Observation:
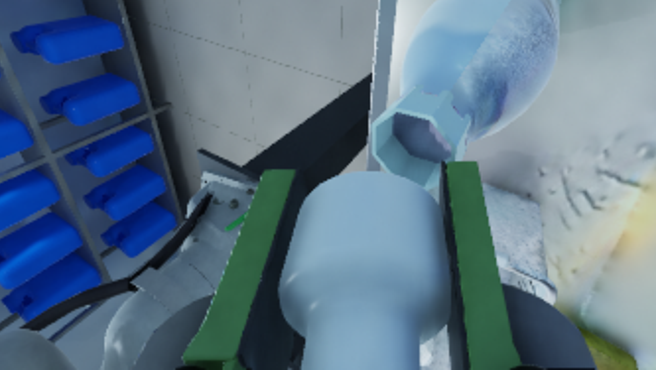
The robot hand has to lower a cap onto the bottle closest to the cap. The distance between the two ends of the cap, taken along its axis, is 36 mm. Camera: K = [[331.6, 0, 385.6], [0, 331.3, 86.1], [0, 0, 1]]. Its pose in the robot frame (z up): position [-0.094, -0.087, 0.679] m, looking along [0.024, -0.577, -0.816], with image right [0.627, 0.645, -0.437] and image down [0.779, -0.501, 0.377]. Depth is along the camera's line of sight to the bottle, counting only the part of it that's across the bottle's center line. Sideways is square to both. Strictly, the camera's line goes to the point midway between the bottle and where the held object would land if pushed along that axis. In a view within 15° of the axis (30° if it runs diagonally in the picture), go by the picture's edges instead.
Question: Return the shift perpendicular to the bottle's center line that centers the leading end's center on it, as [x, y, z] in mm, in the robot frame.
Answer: [-2.9, 1.9, 0.0]
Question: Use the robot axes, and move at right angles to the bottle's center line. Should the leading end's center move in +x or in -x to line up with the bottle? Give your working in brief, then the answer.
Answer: Move right ≈ -2.1 mm, along [0.94, 0.35, 0.00]
Move away from the camera ≈ -2.8 mm, along [0.35, -0.94, 0.00]
x: -2.1 × 0.94 + -2.8 × 0.35 = -3.0 mm
Answer: -x
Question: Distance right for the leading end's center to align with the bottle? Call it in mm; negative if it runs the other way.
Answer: -2.1
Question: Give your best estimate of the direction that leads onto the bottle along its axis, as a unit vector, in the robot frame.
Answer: [0.00, 0.00, -1.00]
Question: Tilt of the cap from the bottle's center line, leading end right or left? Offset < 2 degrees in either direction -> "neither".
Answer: left
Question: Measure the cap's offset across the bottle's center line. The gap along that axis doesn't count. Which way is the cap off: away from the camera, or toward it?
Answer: away
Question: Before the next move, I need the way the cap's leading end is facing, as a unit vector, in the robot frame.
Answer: [-0.32, -0.27, -0.91]
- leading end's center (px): [371, 222]
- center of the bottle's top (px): [410, 151]
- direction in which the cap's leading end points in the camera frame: [0.02, -0.46, 0.89]
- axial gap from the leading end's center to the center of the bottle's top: 26.7 mm
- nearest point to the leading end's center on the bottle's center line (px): [369, 210]
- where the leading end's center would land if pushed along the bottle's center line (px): [412, 160]
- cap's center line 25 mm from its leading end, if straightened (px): [306, 320]
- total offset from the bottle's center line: 3.5 mm
